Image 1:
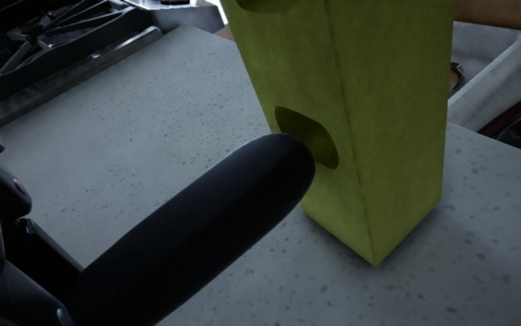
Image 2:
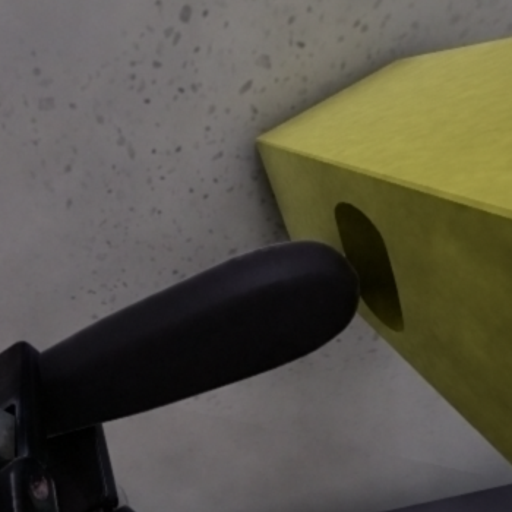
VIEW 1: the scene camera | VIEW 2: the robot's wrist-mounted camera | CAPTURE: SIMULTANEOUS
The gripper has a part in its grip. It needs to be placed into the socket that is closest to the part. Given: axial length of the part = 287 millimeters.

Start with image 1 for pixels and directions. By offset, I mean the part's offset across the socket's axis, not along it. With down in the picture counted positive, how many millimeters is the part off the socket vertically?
2.5 mm
